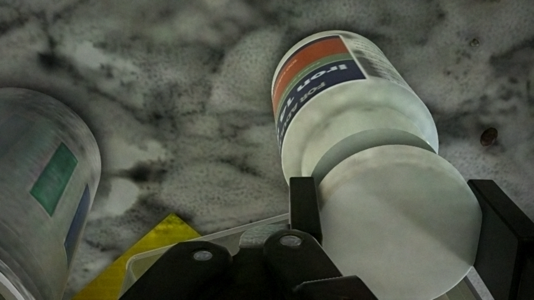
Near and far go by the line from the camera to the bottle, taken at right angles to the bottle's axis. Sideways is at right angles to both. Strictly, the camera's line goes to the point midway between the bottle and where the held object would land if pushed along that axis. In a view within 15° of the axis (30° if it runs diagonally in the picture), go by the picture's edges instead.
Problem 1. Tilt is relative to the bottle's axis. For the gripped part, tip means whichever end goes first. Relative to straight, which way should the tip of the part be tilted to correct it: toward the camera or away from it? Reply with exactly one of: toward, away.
toward
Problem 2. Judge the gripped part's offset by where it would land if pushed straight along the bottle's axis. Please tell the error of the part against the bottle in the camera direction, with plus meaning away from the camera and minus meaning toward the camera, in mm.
+5.6 mm
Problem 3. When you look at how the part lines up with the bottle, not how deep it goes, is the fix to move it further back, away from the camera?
No
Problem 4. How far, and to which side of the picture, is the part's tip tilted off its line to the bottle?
3° to the right
